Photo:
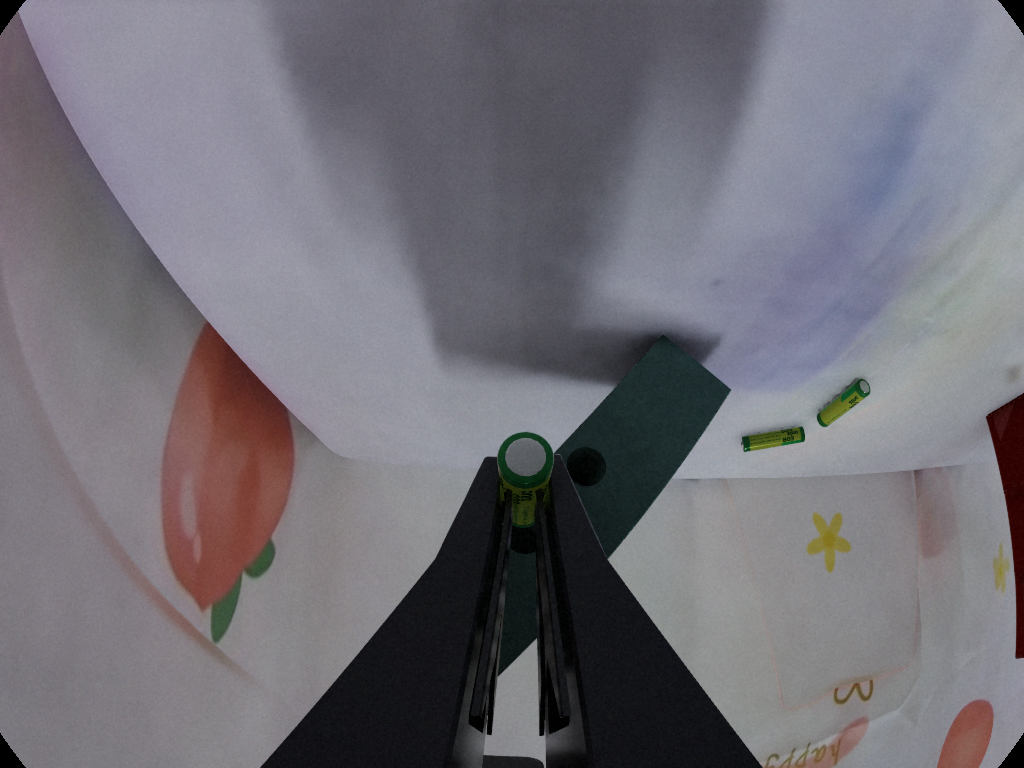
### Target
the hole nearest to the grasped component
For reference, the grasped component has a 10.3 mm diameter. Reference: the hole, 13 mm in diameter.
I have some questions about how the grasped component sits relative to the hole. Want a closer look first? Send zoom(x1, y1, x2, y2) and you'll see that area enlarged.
zoom(460, 460, 570, 570)
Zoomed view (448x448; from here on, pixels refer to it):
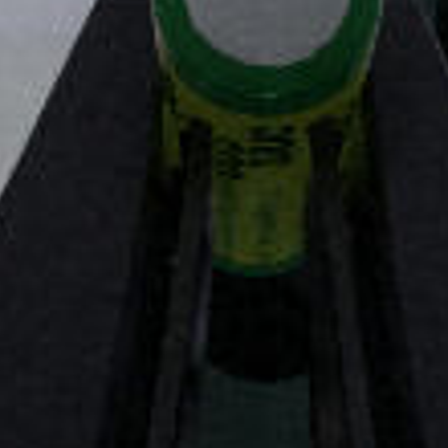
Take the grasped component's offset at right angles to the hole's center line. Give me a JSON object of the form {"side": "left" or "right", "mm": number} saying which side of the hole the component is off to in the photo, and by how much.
{"side": "left", "mm": 2}
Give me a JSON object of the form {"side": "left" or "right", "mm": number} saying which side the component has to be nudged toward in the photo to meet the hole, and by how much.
{"side": "right", "mm": 2}
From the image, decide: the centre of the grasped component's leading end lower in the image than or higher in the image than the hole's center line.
higher
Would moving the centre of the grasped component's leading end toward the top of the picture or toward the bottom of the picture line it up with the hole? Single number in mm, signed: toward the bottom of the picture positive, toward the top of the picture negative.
4
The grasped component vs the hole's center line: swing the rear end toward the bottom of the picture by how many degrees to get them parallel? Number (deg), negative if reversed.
1
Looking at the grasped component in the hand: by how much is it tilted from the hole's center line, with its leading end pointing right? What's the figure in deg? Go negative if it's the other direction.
4
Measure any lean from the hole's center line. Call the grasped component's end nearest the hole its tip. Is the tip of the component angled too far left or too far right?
Too far right
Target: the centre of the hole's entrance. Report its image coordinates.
(265, 294)
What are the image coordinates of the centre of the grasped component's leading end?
(255, 205)
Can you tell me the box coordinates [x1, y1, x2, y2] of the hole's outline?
[176, 208, 353, 381]
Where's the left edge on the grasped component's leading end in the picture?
(179, 206)
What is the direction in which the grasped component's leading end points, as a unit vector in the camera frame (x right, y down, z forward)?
[0.01, 0.50, 0.87]
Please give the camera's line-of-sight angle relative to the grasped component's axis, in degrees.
13
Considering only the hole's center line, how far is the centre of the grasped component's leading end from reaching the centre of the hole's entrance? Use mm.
Can't tell exactly from nearly end-on: probably 6 to 20 mm. A side view would settle it.
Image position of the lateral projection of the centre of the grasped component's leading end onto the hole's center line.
(280, 269)
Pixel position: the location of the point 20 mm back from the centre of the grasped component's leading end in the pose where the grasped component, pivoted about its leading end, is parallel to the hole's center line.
(284, 136)
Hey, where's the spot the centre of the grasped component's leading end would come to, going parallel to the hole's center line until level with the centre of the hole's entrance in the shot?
(243, 236)
